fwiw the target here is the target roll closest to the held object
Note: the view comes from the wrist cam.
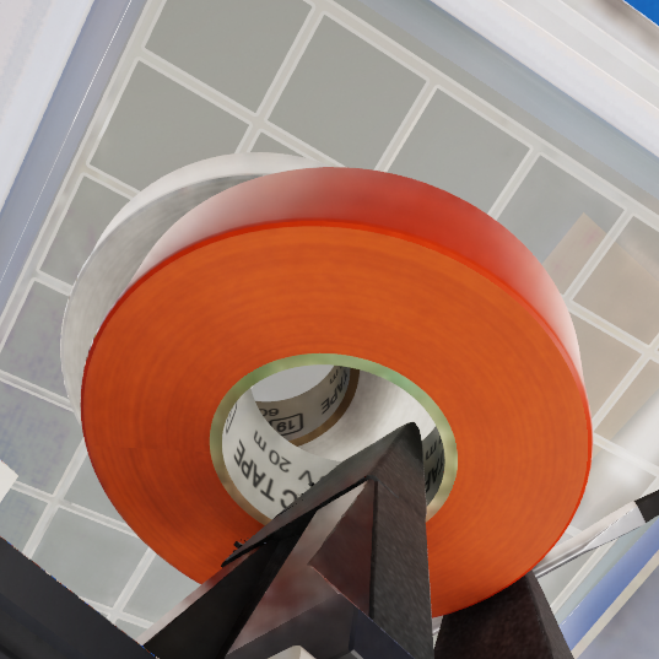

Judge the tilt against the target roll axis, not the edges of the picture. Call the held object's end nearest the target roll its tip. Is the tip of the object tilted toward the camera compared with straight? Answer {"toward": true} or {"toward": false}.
{"toward": true}
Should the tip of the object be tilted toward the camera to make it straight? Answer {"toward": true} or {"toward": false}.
{"toward": false}
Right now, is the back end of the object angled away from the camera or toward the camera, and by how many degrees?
Away from the camera, 8 degrees
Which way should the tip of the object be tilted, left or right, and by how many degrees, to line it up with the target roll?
Left, 11 degrees
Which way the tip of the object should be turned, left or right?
It should be turned to the left.
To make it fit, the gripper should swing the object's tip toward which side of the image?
Left
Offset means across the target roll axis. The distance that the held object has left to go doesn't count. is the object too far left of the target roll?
no
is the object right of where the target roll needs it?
yes
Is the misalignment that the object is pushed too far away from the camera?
No
